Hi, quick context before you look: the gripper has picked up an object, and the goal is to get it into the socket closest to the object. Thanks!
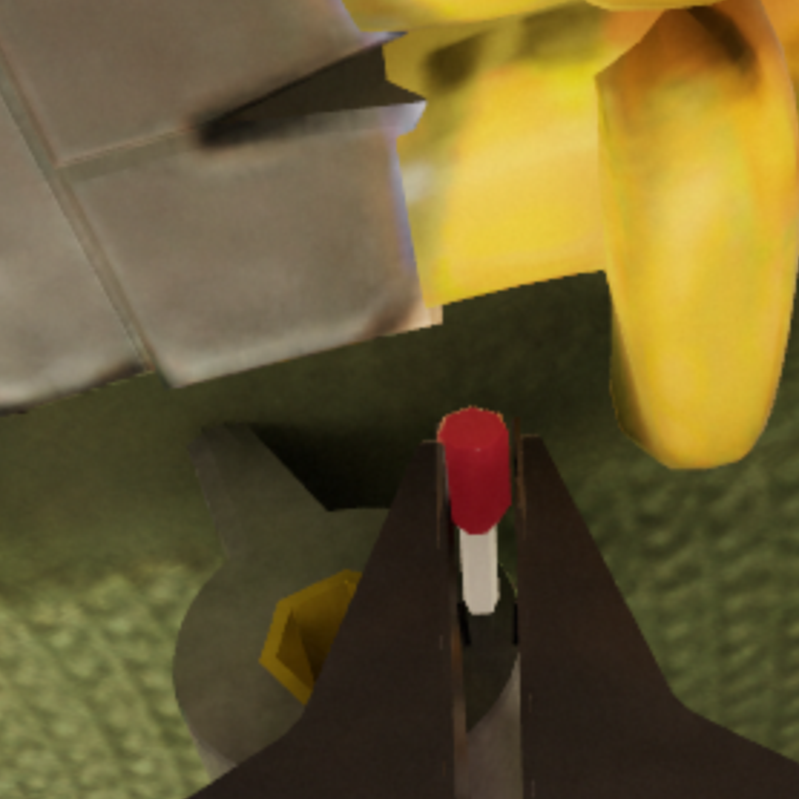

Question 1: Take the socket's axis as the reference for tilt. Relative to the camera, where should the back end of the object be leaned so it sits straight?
Toward the camera

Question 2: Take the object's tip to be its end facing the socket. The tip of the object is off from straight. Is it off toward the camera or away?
toward

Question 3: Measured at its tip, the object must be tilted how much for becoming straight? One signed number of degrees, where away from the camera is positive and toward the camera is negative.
+3°

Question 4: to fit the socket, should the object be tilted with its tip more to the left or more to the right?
right

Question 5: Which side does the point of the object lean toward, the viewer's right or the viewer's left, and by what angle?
The viewer's left, 5°

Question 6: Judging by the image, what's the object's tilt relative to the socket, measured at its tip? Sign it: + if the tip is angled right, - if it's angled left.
-5°

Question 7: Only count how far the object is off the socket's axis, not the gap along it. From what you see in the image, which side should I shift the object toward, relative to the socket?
The left

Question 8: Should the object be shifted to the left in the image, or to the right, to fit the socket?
It should be shifted to the left.

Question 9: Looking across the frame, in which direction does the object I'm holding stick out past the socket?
To the right.
